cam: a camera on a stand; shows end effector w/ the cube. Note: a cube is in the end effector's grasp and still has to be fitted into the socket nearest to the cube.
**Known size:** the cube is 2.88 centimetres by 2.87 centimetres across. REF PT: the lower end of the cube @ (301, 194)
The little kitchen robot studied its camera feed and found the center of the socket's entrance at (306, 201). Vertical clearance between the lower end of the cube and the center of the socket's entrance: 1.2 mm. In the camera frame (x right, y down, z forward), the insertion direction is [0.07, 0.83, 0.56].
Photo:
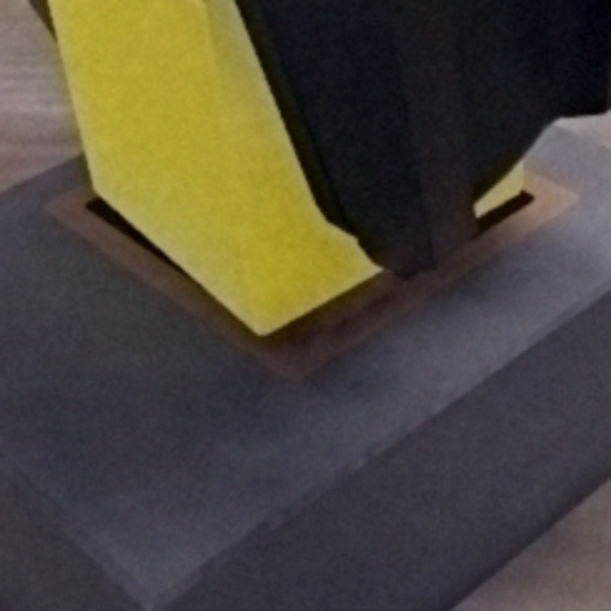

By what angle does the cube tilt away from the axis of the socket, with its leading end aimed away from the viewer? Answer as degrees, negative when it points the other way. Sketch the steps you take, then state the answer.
If it were straight, the cube would be seen about 57° from end-on
It's seen about 55° from end-on
Its rear end leans 57 - 55 = 2° toward the viewer, so its leading end points away from the viewer
So: +2
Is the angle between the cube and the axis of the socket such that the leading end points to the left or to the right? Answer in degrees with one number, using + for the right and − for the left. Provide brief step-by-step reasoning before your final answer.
Leading end at (301, 194)
10 mm back along its center line: (289, 101)
If it were straight, that would be at (296, 99)
The difference has a component of 7.2 px to the left
At about 11.41 px/mm, that's 7.2 / 11.41 = 0.6 mm
Its rear end leans asin(0.6 / 10) = 3° that way, so its leading end points to the right
So: +3
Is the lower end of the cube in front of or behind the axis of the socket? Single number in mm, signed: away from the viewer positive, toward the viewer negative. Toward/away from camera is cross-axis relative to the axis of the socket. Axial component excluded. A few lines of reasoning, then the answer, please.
Leading end at (301, 194), socket at (306, 201)
Gap along the axis ≈ 1.2 mm
Pushed straight in, it lands at (302, 205)
Its miss has a component of 3.3 px toward the viewer
Scale that way ≈ 6.01 px/mm
Offset = 3.3 / 6.01 = 0.5 mm
So: -0.5
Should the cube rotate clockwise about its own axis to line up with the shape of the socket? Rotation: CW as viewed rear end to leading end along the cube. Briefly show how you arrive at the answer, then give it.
Across its leading end, its midline runs from (169, 261) to (422, 132)
Matched to the socket, that would run from (180, 270) to (409, 125)
So it's rolled about 7° clockwise
So: No
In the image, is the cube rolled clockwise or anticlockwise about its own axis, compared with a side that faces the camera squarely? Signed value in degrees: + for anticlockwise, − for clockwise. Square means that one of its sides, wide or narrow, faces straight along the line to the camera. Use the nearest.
+31
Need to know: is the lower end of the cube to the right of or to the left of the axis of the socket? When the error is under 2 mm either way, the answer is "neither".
neither
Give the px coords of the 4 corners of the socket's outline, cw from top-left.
(80, 205), (314, 89), (539, 197), (295, 350)
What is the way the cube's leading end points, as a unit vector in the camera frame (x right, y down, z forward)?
[0.13, 0.80, 0.58]
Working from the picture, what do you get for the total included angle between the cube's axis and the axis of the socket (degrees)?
4
